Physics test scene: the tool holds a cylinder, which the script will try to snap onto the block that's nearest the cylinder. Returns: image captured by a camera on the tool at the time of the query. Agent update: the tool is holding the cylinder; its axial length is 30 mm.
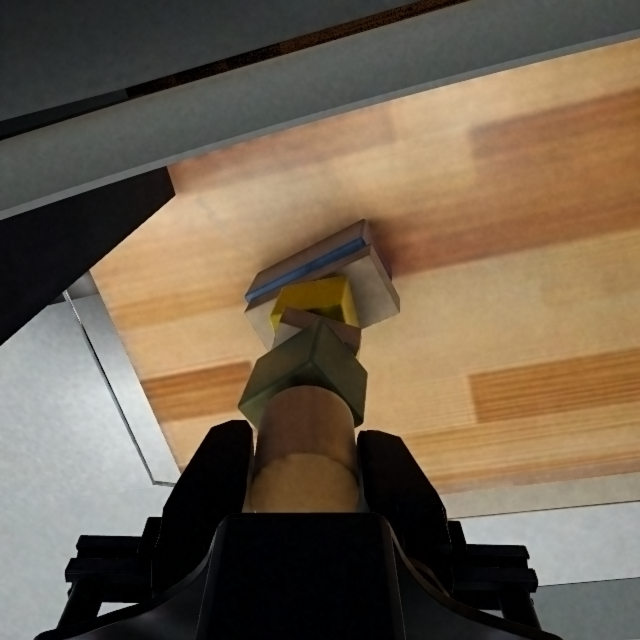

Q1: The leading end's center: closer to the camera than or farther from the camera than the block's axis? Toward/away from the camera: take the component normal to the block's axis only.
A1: Closer
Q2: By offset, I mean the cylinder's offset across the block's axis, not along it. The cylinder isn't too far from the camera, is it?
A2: No, it isn't.
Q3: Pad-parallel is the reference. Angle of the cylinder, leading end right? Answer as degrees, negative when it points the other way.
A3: 0
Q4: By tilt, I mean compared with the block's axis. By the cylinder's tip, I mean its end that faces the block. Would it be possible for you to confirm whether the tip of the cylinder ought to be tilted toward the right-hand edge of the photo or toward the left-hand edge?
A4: It ought to be tilted toward the right-hand edge.
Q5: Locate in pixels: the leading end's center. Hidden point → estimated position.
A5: (306, 424)
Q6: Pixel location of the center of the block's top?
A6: (299, 416)
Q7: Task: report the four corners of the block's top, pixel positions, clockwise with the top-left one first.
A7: (234, 408), (310, 360), (365, 424), (289, 467)
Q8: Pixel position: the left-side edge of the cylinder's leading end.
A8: (260, 416)
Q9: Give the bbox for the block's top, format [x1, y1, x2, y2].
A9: [234, 360, 365, 467]
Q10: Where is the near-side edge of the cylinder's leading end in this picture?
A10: (316, 385)
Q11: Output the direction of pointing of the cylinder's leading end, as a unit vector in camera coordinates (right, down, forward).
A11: [-0.01, -0.45, 0.89]
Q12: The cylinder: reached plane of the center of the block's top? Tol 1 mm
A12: No
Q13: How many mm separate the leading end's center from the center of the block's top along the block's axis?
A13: 7 mm
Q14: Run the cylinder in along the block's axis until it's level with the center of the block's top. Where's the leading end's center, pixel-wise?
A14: (309, 411)
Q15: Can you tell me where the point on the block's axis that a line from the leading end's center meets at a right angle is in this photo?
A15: (296, 429)
